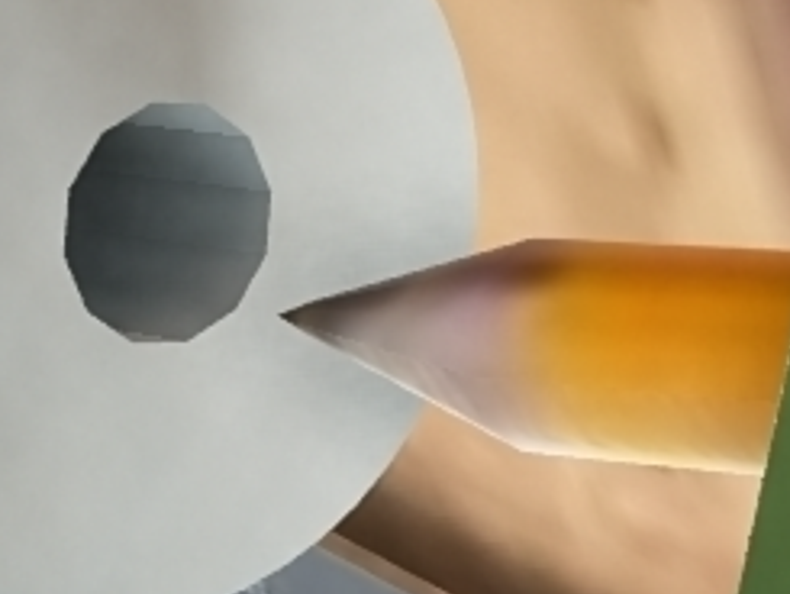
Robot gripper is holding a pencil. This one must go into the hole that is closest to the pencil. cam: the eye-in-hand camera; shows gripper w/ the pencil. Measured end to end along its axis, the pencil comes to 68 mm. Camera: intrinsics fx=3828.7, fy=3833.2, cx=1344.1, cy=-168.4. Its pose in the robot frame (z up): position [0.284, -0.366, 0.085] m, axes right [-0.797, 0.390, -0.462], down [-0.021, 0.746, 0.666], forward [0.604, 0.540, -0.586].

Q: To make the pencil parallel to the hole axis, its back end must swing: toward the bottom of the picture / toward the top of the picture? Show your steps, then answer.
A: Leading end at (277, 315)
20 mm back along its center line: (691, 346)
If it were straight, that would be at (673, 377)
The difference has a component of 32.8 px toward the top of the picture
At about 31.82 px/mm, that's 32.8 / 31.82 = 1.0 mm
Its back end leans asin(1.0 / 20) = 3° that way, so its leading end points toward the bottom of the picture
Answer: down
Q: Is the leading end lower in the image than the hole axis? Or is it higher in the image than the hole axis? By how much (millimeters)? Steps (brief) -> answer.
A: Leading end at (277, 315), hole at (170, 222)
Gap along the axis ≈ 4.3 mm
Pushed straight in, it lands at (202, 304)
Its miss has a component of 76.0 px toward the bottom of the picture
Scale that way ≈ 28.58 px/mm
Offset = 76.0 / 28.58 = 2.7 mm
Answer: lower, 2.7 mm
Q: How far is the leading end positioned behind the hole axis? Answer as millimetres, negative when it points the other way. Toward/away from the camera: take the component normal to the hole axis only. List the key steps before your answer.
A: Leading end at (277, 315), hole at (170, 222)
Gap along the axis ≈ 4.3 mm
Pushed straight in, it lands at (202, 304)
Its miss has a component of 46.8 px away from the viewer
Scale that way ≈ 23.47 px/mm
Offset = 46.8 / 23.47 = 2.0 mm
Answer: 2.0
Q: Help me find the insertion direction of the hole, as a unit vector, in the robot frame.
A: [1.00, 0.00, 0.00]
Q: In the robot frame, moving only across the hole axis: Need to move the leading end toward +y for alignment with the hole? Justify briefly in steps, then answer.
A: Move toward the bottom of the picture ≈ -2.7 mm, along [0.00, 0.59, 0.81]
Move away from the viewer ≈ -2.0 mm, along [0.00, 0.81, -0.59]
y: -2.7 × 0.59 + -2.0 × 0.81 = -3.2 mm
Answer: no
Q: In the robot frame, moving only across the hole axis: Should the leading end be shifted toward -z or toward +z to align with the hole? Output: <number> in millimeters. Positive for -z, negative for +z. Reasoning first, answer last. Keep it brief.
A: Move toward the bottom of the picture ≈ -2.7 mm, along [0.00, 0.59, 0.81]
Move away from the viewer ≈ -2.0 mm, along [0.00, 0.81, -0.59]
z: -2.7 × 0.81 + -2.0 × -0.59 = -1.0 mm
Answer: 1.0
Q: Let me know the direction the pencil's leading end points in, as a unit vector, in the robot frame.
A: [1.00, 0.01, 0.06]
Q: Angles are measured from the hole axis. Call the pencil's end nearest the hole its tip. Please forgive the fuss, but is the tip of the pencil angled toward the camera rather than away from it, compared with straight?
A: Yes
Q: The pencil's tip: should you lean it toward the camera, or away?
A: away
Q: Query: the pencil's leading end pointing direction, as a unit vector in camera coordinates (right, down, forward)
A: [-0.82, 0.02, 0.57]
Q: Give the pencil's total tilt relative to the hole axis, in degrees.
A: 3°
